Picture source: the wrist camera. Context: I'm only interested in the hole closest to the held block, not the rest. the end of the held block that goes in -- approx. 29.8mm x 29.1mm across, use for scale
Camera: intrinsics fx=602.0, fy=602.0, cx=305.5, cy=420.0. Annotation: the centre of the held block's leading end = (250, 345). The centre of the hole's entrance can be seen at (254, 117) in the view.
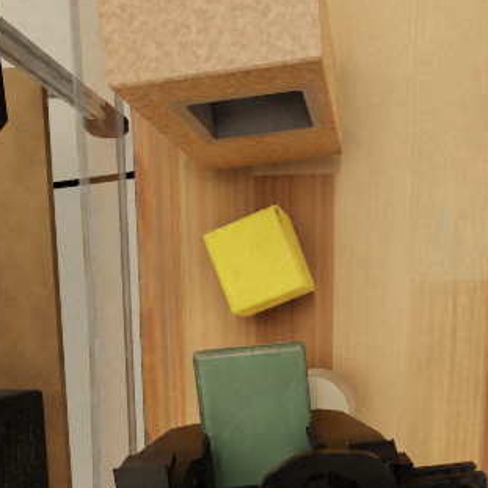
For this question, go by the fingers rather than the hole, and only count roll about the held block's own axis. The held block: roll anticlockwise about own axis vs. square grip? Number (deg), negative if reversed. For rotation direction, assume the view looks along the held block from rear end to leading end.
2
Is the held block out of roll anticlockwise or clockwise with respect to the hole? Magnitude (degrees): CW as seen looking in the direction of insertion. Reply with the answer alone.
Clockwise, 9°
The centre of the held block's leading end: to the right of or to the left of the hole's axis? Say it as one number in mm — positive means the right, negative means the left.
-7.1
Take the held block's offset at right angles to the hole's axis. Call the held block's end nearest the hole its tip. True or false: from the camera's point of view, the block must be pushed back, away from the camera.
True
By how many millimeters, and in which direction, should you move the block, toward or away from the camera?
17.3 mm away from the camera
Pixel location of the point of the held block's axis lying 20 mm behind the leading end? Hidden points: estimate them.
(258, 415)
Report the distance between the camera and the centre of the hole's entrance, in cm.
20.0 cm
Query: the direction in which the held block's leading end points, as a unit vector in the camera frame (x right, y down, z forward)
[-0.09, -0.99, -0.14]
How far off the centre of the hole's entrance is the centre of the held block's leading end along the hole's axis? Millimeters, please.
66.5 mm
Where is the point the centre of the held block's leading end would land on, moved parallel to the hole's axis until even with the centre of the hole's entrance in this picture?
(226, 96)
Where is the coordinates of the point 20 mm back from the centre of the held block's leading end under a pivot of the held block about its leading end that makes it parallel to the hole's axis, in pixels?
(257, 415)
